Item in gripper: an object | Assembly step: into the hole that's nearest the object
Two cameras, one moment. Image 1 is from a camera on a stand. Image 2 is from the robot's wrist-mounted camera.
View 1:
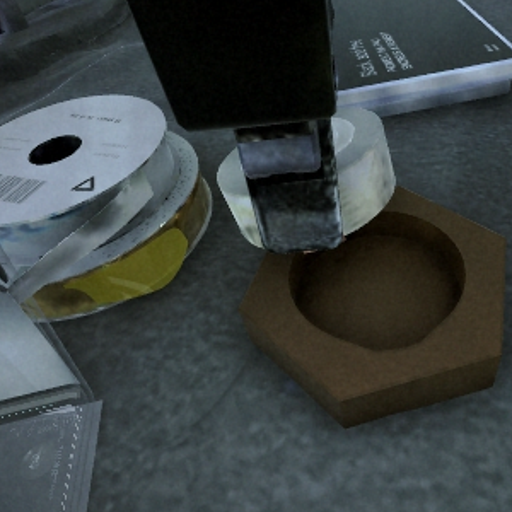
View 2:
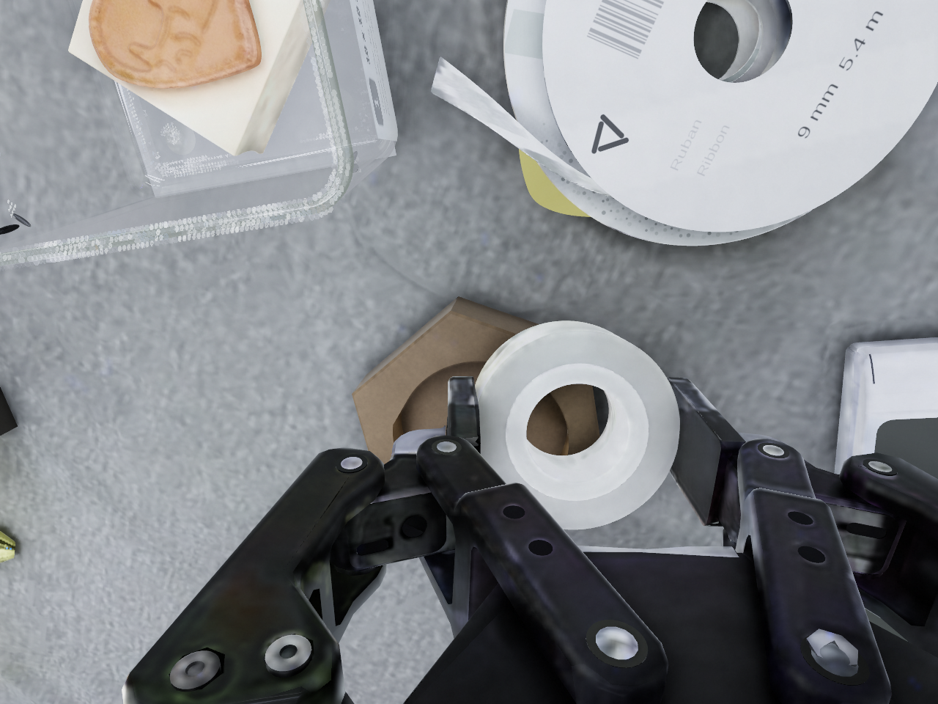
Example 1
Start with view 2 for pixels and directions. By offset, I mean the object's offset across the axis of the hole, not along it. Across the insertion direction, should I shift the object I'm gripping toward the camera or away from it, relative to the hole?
I should shift it away from the camera.
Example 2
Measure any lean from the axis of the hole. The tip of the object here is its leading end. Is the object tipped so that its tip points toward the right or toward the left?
Its tip points toward the left.
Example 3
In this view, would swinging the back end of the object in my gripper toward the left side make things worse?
No
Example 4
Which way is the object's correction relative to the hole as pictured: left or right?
Left
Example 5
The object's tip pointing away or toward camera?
away
